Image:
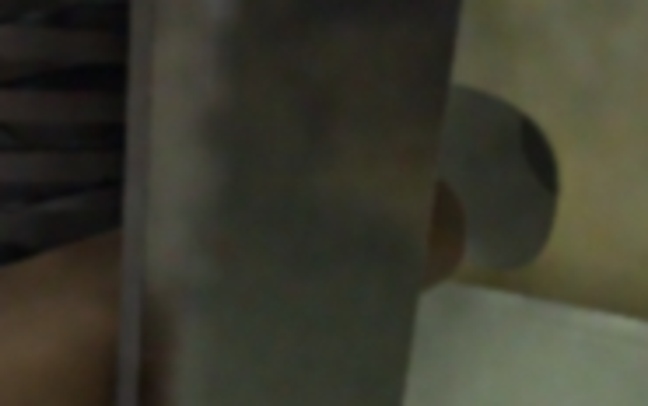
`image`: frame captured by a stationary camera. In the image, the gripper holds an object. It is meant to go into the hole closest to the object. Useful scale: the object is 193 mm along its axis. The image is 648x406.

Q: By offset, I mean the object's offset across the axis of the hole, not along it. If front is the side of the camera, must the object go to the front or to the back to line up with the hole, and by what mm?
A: To the back, 1 mm.

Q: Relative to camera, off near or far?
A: Near

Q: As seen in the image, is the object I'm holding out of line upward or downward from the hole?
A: downward

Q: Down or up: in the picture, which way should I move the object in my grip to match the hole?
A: up

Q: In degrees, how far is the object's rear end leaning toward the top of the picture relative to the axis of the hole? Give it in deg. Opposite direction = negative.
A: -0.4

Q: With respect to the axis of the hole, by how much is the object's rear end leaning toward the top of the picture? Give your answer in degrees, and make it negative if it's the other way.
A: -0.4
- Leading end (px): (425, 213)
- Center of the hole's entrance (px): (471, 177)
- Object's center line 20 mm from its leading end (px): (258, 273)
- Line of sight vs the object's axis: 41.7°
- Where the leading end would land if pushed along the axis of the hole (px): (484, 192)
